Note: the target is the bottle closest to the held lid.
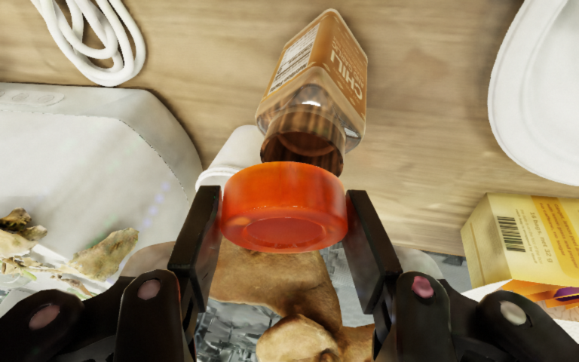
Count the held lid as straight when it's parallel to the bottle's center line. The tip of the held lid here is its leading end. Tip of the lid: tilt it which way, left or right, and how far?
12° to the right
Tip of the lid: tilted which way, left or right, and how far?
12° to the left
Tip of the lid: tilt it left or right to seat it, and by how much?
Right by 12°
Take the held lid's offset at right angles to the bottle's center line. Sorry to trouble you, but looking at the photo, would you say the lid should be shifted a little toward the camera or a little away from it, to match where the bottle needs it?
away
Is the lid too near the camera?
Yes
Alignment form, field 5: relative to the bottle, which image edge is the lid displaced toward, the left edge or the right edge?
Left edge
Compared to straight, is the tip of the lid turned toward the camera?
Yes
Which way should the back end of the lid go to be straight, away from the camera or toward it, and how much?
Toward the camera, 7 degrees.
